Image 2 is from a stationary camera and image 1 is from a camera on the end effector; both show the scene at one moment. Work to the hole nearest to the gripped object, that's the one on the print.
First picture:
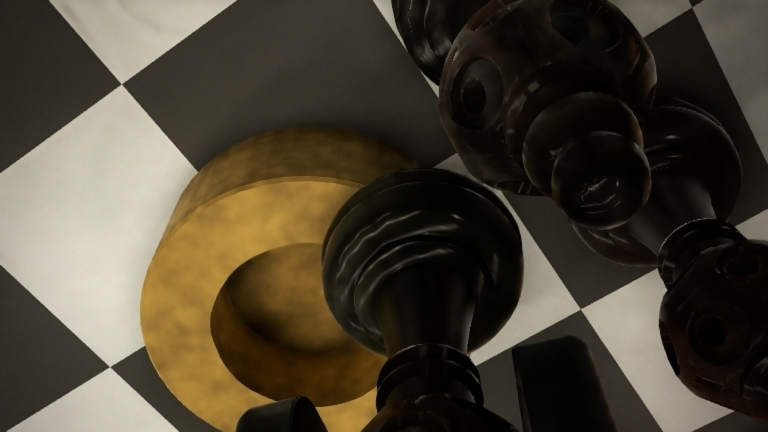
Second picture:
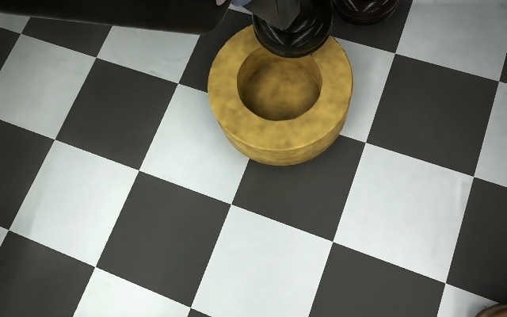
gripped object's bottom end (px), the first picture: (422, 253)
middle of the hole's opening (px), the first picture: (310, 330)
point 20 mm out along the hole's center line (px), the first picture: (302, 420)
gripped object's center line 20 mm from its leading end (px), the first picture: (429, 347)
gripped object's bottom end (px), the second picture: (292, 22)
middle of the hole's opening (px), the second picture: (278, 80)
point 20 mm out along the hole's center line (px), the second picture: (275, 51)
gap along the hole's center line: 2.1 mm
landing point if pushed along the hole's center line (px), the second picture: (292, 26)
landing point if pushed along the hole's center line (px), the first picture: (421, 245)
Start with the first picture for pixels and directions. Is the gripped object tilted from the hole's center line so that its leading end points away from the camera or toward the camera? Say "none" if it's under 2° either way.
toward
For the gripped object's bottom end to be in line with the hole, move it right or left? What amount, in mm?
16.8 mm left
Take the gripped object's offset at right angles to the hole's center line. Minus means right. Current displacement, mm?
-16.8 mm
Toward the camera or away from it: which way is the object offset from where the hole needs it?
Toward
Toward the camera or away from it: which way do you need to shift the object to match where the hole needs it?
Away
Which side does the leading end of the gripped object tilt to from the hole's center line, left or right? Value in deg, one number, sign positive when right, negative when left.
2
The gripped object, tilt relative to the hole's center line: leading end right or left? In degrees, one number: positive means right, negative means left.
2
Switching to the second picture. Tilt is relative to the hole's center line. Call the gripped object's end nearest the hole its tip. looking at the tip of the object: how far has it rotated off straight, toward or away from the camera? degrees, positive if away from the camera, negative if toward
+5°
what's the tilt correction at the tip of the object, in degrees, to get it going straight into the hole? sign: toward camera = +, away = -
+5°
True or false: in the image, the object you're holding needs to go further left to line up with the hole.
True
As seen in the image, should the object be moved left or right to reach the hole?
Left
